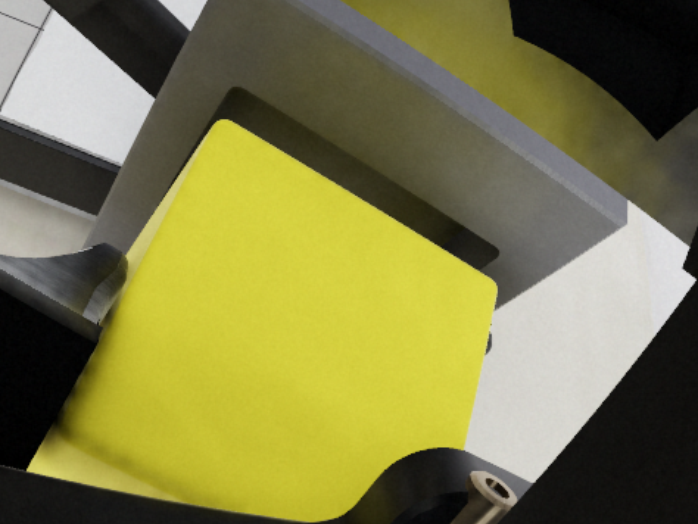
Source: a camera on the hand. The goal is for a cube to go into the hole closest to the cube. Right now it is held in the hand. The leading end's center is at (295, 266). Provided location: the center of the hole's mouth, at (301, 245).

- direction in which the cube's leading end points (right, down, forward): [0.31, -0.75, 0.58]
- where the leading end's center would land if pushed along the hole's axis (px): (306, 237)

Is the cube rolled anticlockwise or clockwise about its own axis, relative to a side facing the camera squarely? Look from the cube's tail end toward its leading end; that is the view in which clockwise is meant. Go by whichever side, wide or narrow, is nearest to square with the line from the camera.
clockwise

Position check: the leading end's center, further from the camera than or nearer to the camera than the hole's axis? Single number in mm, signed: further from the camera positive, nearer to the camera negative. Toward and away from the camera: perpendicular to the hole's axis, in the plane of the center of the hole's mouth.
-3.6

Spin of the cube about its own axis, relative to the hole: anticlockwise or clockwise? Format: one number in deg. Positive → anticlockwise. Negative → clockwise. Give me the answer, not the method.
-1.2

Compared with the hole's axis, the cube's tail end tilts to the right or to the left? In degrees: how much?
right, 0.8°

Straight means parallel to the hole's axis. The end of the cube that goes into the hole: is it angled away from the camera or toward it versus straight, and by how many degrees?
Toward the camera, 3.1°

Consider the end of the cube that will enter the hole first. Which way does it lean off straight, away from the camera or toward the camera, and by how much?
Toward the camera, 3.1°
